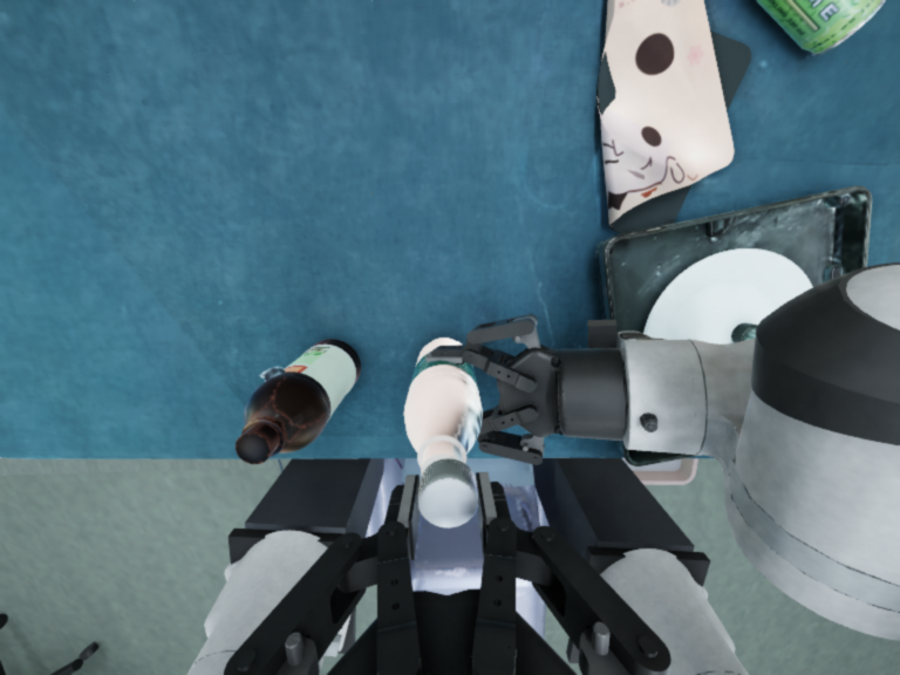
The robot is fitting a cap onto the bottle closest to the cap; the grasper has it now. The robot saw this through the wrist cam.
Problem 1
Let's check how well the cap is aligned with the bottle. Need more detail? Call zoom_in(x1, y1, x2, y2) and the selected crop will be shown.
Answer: zoom_in(390, 410, 510, 530)
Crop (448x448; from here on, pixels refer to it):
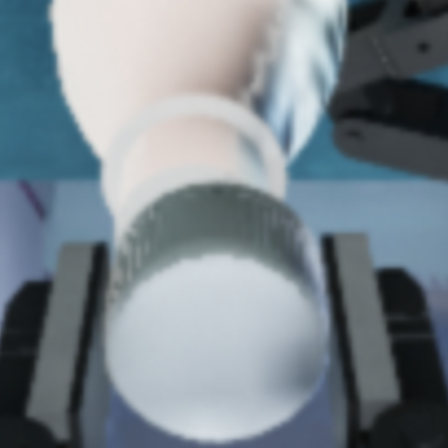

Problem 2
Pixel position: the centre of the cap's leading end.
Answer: (216, 273)

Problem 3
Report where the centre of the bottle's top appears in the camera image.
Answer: (192, 233)

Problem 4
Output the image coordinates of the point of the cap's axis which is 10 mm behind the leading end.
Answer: (216, 316)

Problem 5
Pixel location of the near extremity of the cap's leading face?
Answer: (218, 179)

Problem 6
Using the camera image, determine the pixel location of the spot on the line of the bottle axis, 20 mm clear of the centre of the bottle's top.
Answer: (190, 316)

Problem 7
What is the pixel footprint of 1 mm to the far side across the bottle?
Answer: 5.4

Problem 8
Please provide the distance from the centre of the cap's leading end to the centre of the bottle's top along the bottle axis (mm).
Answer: 11 mm

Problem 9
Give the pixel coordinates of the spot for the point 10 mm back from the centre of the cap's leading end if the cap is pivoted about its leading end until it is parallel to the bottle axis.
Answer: (217, 317)

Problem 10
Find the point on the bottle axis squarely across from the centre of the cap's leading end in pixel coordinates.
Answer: (191, 275)

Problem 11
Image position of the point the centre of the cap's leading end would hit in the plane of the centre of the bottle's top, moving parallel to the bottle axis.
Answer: (216, 231)

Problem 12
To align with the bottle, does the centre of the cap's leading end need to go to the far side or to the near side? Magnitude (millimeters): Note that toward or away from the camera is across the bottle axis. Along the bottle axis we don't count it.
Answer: 0 mm
